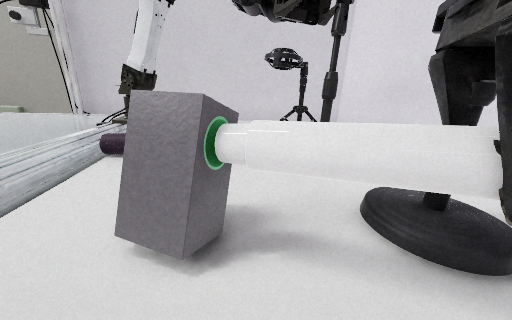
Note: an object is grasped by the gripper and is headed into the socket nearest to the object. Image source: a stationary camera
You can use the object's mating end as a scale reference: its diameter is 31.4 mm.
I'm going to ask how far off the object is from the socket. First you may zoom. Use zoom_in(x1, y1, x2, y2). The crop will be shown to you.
zoom_in(140, 10, 380, 250)
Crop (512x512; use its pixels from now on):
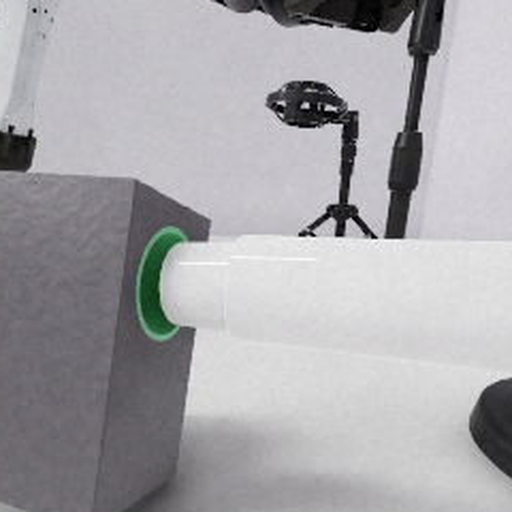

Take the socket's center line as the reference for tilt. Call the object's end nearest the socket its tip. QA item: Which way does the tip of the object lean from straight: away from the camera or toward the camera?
The tip leans 2° toward the camera.

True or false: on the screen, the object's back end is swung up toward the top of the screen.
True

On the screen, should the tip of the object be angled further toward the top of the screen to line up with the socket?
Yes

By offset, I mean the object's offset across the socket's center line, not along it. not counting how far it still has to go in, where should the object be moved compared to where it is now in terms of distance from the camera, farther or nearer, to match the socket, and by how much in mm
farther, 2 mm

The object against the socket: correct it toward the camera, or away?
away
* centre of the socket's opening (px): (168, 284)
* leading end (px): (177, 283)
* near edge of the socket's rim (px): (140, 280)
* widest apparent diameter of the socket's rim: 103 px
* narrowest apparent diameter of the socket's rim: 51 px
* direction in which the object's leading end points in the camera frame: [-0.95, -0.09, 0.28]
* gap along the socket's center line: 4 mm
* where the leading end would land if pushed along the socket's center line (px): (164, 282)
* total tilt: 4 deg
